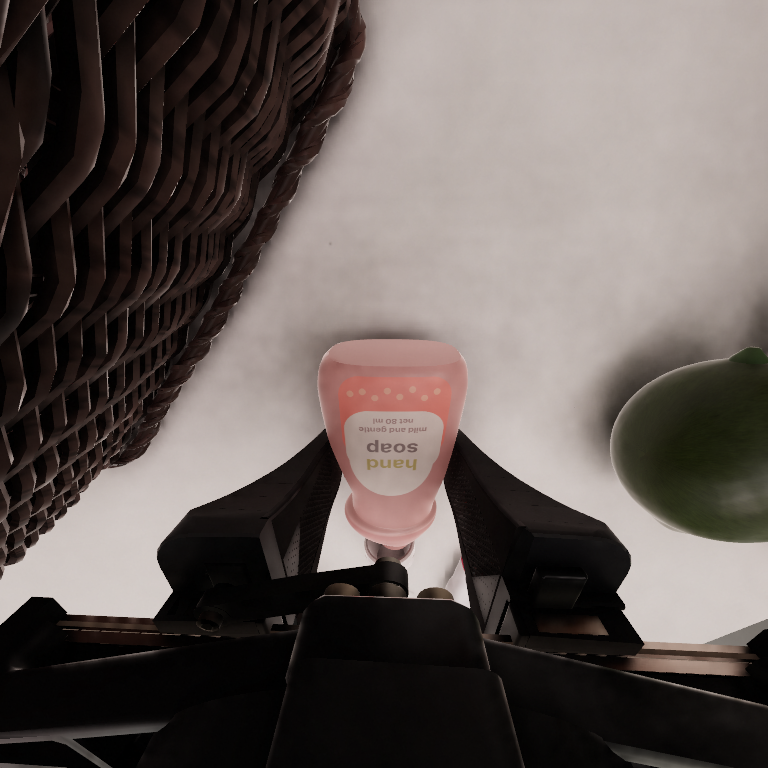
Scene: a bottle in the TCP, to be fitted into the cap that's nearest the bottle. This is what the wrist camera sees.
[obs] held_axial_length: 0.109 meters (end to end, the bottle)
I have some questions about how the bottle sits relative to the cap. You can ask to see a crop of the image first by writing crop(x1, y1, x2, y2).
crop(250, 400, 460, 610)
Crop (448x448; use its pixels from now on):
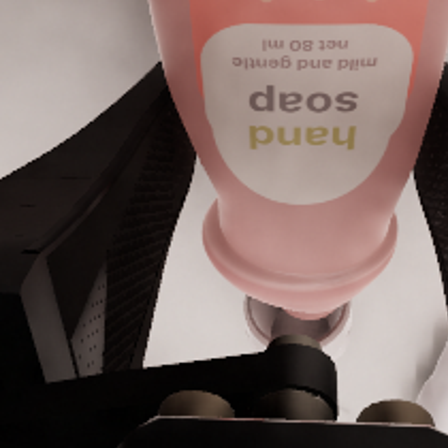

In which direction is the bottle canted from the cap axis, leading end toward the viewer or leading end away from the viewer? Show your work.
Leading end at [308, 282]
50 mm back along its center line: [314, 148]
If it were straight, that would be at [293, 123]
The difference has a component of 23.7 px toward the viewer
At about 2.78 px/mm, that's 23.7 / 2.78 = 8.5 mm
Its back end leans asin(8.5 / 50) = 10° that way, so its leading end points away from the viewer
Final answer: away

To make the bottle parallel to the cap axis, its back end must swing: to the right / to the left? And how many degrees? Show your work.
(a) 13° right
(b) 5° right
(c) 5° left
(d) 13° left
Leading end at [308, 282]
50 mm back along its center line: [314, 148]
If it were straight, that would be at [293, 123]
The difference has a component of 17.5 px to the right
At about 4.39 px/mm, that's 17.5 / 4.39 = 4.0 mm
Its back end leans asin(4.0 / 50) = 5° that way, so its leading end points to the left
Final answer: c

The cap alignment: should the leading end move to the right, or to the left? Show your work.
Leading end at [308, 282], cap at [297, 297]
Gap along the axis ≈ 3.4 mm
Pushed straight in, it lands at [308, 291]
Its miss has a component of 12.3 px to the right
Scale that way ≈ 3.76 px/mm
Offset = 12.3 / 3.76 = 3.3 mm
Final answer: left
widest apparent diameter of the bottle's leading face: 73 px
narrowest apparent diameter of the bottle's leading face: 70 px
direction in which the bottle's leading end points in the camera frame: [-0.01, 0.87, 0.48]
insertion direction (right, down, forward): [0.08, 0.94, 0.33]
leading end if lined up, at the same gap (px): [296, 288]
